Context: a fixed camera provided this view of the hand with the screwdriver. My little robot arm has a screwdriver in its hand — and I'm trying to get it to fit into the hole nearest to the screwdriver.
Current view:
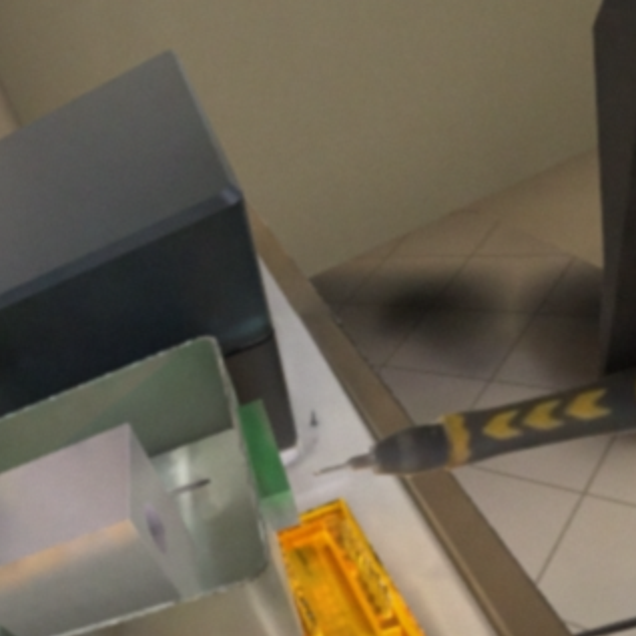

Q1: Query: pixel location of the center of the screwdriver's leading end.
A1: (313, 473)

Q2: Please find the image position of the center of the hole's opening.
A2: (157, 529)

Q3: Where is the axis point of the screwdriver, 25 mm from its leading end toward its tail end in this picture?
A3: (402, 453)

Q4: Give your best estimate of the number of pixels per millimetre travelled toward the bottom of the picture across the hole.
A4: 3.2

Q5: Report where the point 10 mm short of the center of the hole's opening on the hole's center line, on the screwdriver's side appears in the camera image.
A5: (186, 518)

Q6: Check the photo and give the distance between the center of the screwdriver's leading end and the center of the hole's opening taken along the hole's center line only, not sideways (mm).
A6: 50

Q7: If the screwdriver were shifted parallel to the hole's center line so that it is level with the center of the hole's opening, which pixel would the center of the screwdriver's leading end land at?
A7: (157, 529)

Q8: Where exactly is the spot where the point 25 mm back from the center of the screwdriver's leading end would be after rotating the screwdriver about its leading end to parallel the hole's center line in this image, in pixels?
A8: (398, 443)

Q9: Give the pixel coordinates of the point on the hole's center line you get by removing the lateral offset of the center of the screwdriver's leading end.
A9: (313, 473)

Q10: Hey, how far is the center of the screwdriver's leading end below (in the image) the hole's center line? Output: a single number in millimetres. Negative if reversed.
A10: 0

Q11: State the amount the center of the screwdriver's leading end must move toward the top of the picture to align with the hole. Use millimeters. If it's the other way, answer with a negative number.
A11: 0

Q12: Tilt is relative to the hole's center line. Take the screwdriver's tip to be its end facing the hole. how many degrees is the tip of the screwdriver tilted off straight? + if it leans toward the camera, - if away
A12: -3°

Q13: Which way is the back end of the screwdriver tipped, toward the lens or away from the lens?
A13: Toward the lens

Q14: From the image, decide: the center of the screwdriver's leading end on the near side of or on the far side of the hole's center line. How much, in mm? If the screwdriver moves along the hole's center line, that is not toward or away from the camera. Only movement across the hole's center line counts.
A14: Hard to tell from this view: probably between 5 mm to the near side and 5 mm to the far side. A closer look or another angle would help.

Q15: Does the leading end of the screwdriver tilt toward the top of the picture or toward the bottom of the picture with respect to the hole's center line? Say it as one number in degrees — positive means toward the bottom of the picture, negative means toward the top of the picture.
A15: -7

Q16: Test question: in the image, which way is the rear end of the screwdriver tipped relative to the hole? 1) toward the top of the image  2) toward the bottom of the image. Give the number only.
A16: 2

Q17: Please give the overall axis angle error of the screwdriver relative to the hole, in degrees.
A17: 8
